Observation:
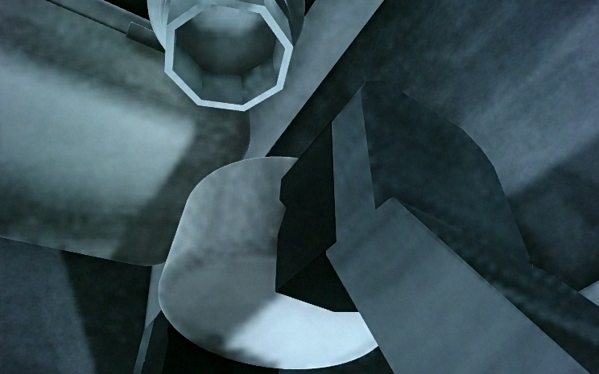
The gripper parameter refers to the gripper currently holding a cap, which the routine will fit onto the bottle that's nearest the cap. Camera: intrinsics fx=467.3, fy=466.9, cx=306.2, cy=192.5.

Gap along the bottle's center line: 37 mm

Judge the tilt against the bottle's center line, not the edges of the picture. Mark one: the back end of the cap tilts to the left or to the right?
left

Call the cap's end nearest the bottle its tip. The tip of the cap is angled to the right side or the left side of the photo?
It is angled to the right side.
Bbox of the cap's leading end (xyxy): [185, 154, 390, 288]
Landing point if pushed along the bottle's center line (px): [270, 86]

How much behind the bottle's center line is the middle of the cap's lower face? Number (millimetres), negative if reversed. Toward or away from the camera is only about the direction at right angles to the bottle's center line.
6
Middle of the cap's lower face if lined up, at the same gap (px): [230, 206]
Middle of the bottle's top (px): [228, 59]

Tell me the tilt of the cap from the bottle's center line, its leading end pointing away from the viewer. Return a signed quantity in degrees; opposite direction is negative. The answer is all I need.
1
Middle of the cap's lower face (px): [287, 231]
